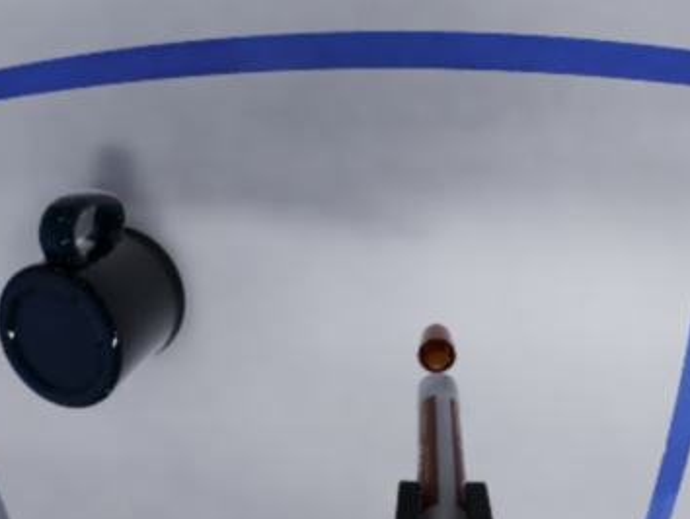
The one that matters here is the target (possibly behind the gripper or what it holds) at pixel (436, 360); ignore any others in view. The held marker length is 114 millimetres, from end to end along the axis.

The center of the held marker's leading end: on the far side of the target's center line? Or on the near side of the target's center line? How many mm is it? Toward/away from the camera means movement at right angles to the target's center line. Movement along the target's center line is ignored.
far side, 3.3 mm

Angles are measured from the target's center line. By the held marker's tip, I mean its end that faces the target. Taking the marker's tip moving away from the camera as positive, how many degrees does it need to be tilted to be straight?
4°

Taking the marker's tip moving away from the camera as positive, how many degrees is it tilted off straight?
-4°

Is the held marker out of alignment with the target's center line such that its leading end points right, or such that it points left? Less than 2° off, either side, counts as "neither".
neither

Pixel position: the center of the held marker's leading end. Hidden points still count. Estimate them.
[437, 389]

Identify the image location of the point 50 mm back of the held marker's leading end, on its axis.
[440, 462]

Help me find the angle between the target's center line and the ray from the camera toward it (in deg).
25°

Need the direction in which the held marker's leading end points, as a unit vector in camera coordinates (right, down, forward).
[0.06, -0.36, 0.93]

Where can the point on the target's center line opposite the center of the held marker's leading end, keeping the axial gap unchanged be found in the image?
[437, 383]

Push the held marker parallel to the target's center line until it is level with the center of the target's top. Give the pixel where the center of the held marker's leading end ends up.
[437, 367]

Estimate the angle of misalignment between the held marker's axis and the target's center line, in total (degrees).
4°
